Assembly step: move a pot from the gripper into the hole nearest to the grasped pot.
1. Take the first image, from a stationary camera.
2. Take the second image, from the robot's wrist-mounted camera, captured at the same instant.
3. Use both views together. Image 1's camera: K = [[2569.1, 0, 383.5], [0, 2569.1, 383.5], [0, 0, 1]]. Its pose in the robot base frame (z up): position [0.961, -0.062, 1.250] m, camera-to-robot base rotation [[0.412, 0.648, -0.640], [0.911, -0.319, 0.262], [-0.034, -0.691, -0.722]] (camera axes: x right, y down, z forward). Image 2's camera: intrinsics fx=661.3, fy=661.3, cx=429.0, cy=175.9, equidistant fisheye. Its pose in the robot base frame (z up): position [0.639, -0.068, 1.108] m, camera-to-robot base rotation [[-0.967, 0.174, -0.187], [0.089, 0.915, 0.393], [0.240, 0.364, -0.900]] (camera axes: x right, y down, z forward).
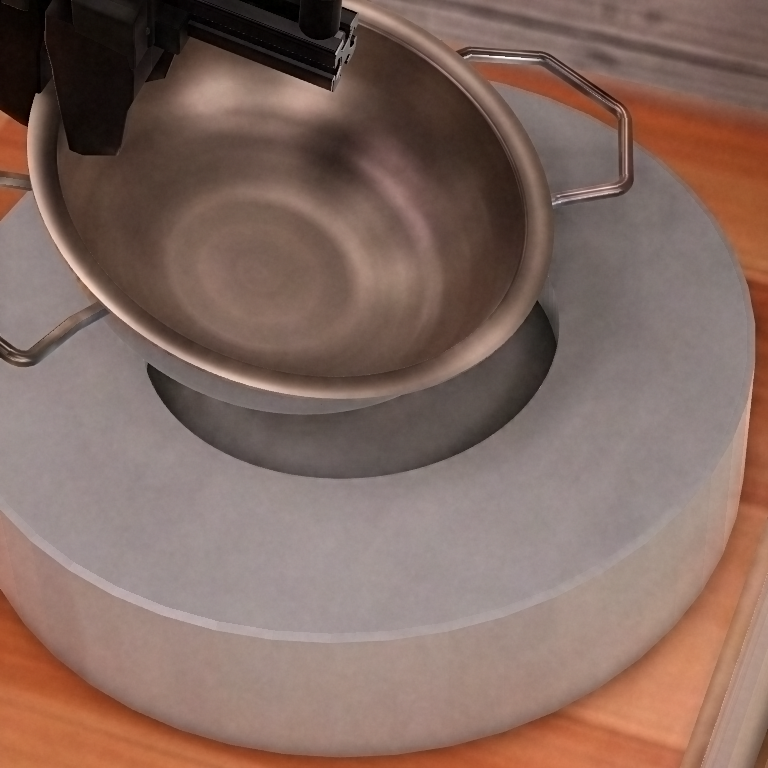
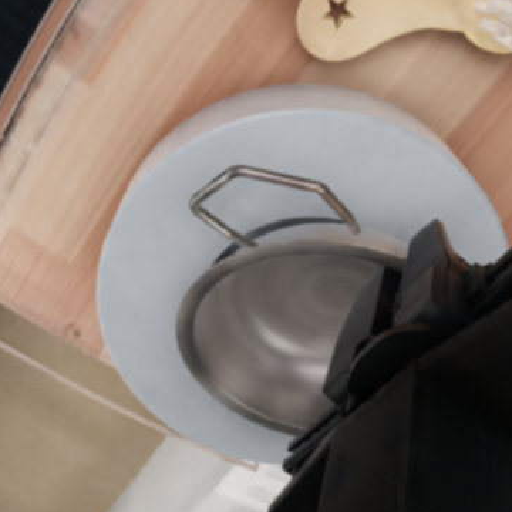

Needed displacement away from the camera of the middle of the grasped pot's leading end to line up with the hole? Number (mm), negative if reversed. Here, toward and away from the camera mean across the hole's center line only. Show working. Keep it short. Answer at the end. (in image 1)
Image 1: leading end at (259, 275), hole at (349, 321)
Image 2: leading end at (338, 291), hole at (308, 317)
Let g be the gap along the axis, d the offset away from image 1's camera, and s the offset to the right in image 1
s ≈ -15.9 mm
In image 1 it looks 9.4 mm out along the axis: 0.71 g + 0.7 d + 0.02 s = 9.4
In image 2 it looks 11.1 mm across the axis (right is positive): 0.96 d - 0.29 s = 11.1
Solving: g = 7.0 mm, d = 6.8 mm
=> -6.8
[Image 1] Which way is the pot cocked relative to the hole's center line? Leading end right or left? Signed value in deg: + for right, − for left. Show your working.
Leading end at (259, 275)
20 mm back along its center line: (284, 208)
If it were straight, that would be at (251, 195)
The difference has a component of 31.6 px right
At about 5.59 px/mm, that's 31.6 / 5.59 = 5.7 mm
Its back end leans asin(5.7 / 20) = 17° that way, so its leading end points left
=> -17
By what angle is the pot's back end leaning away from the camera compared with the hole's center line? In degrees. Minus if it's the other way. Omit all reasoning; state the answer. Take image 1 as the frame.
-9
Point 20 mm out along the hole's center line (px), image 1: (344, 242)
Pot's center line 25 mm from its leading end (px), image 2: (331, 349)
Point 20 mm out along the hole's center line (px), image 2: (313, 351)
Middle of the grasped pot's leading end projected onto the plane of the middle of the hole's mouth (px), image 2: (336, 280)
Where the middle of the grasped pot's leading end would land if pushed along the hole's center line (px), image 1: (262, 302)
